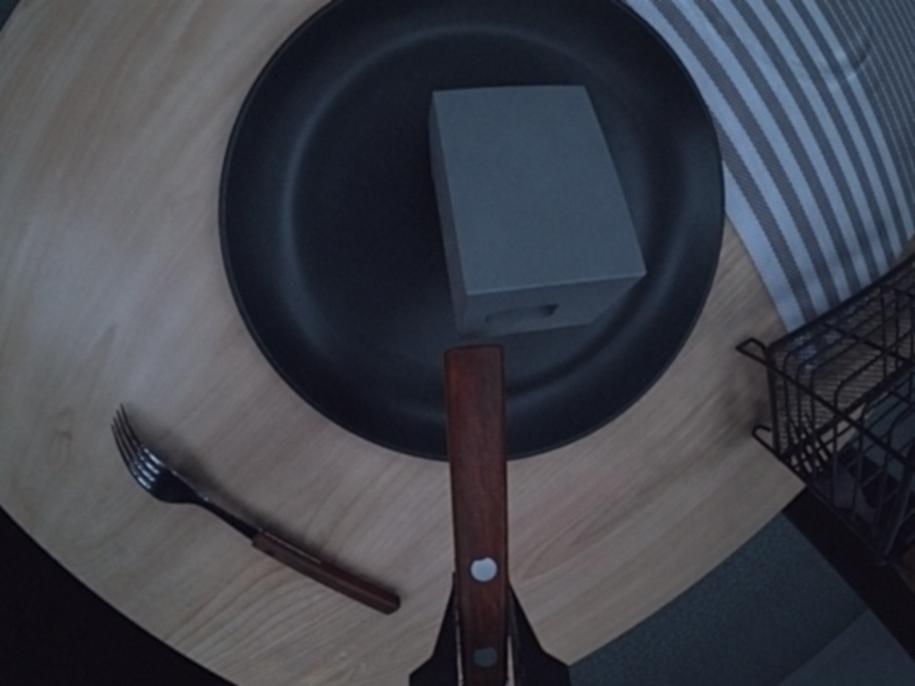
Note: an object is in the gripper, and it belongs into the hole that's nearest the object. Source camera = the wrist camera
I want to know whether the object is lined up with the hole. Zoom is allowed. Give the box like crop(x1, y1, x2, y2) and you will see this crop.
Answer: crop(270, 180, 640, 550)
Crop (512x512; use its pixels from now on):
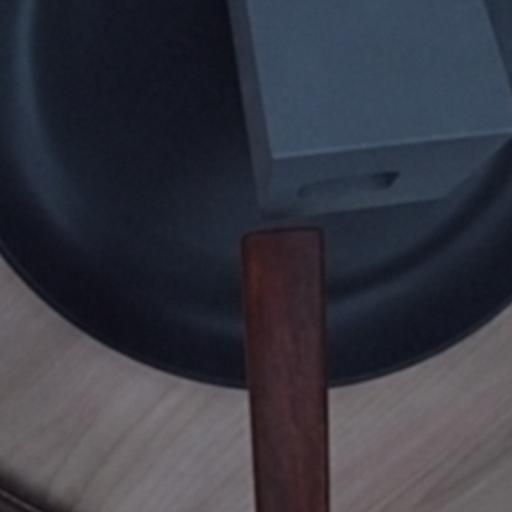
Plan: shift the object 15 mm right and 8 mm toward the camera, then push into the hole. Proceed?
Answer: Not yet. Tilt the object's tail end 6° right, pivoting on its leading end. Then make that move, and push it straight in.
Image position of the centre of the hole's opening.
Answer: [347, 186]
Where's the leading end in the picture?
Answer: [281, 231]
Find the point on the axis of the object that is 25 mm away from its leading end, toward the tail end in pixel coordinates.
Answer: [286, 353]
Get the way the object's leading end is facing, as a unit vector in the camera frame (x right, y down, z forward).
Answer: [-0.03, -0.97, 0.23]
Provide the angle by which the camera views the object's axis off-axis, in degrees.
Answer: 77
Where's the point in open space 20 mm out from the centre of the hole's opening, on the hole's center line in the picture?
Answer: [364, 286]
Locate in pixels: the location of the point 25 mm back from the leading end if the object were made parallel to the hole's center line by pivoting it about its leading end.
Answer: [299, 352]
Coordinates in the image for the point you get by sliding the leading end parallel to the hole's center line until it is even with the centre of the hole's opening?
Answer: [277, 207]
